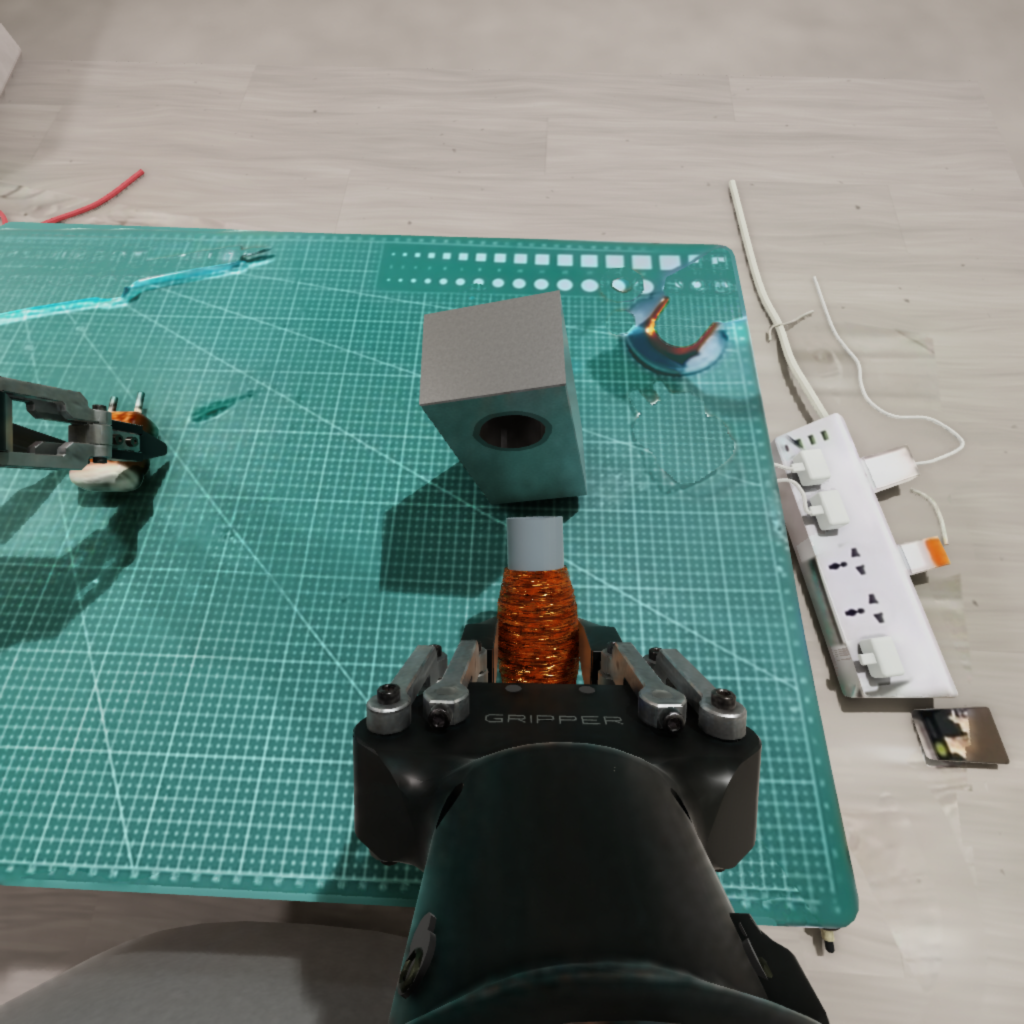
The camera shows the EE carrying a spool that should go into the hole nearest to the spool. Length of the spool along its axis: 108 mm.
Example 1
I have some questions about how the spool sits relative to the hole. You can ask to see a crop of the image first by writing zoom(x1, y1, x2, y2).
zoom(340, 320, 810, 790)
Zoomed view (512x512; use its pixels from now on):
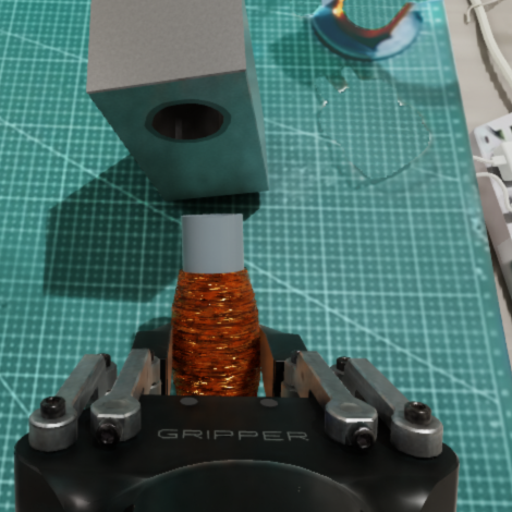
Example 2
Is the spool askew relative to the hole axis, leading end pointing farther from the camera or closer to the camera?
Closer
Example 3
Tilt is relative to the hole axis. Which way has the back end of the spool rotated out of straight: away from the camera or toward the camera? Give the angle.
Away from the camera, 21°
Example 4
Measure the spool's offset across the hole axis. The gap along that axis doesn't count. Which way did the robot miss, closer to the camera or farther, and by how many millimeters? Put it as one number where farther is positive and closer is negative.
+9.6 mm
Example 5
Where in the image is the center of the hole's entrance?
[187, 122]
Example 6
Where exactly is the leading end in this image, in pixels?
[211, 214]
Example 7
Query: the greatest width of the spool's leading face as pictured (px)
61 px
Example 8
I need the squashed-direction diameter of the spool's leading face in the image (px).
2 px
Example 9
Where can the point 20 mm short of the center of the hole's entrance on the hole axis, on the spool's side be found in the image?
[188, 166]
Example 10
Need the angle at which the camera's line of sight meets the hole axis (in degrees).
60°
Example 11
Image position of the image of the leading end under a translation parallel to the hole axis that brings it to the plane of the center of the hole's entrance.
[208, 133]
